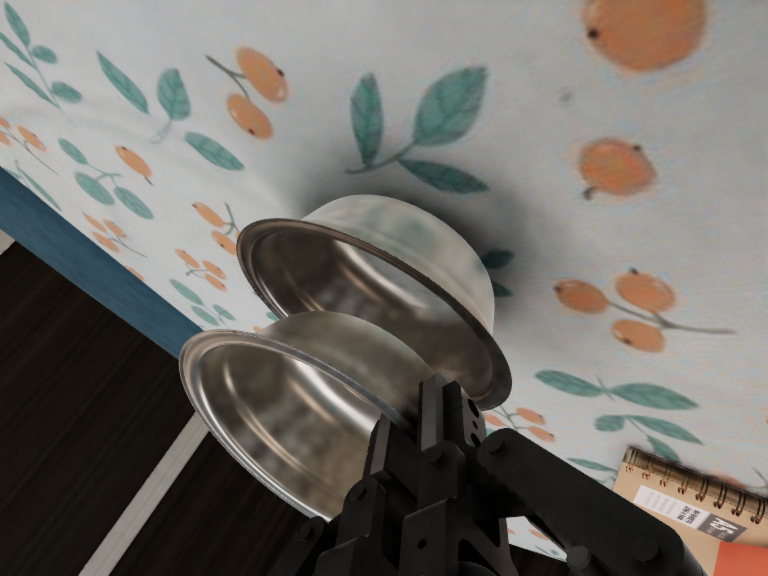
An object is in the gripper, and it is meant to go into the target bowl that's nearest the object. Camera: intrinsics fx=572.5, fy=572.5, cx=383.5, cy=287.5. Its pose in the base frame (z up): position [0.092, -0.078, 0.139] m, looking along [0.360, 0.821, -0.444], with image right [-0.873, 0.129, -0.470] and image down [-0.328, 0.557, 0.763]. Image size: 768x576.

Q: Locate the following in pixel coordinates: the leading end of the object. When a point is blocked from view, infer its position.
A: (370, 374)
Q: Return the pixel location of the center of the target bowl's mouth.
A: (366, 327)
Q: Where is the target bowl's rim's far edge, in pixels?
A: (346, 365)
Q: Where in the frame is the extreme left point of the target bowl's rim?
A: (250, 257)
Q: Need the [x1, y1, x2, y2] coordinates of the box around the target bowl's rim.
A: [250, 232, 494, 403]
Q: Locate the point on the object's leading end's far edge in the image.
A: (349, 406)
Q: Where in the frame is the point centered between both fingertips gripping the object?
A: (426, 417)
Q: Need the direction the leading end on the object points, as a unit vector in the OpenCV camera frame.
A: [0.47, -0.62, 0.63]
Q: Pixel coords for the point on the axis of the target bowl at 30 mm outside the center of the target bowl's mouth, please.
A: (331, 385)
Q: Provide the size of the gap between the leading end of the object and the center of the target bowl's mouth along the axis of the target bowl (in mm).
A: 14
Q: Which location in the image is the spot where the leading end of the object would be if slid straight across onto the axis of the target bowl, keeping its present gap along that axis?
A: (350, 354)
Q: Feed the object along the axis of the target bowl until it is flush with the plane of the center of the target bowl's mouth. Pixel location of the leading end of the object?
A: (386, 348)
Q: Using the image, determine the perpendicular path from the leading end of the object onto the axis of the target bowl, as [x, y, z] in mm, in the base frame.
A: [7.8, -13.4, 0.0]
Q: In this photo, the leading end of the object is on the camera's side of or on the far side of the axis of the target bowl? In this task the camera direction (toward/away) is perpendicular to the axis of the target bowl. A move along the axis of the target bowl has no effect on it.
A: Far side
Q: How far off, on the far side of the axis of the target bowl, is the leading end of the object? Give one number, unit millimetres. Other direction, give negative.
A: 10
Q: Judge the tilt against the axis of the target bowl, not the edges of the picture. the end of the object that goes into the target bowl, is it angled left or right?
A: right
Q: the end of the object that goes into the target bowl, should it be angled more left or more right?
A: left
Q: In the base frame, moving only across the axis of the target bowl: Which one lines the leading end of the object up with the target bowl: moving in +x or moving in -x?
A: +x
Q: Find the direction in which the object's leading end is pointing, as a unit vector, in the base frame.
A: [0.02, 0.23, -0.97]
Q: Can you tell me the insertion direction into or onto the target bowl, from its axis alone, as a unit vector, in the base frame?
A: [0.00, 0.00, -1.00]
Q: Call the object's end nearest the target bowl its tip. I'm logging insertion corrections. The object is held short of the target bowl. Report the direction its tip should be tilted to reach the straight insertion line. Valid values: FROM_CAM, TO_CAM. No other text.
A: TO_CAM
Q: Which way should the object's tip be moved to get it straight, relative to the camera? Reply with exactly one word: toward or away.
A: toward
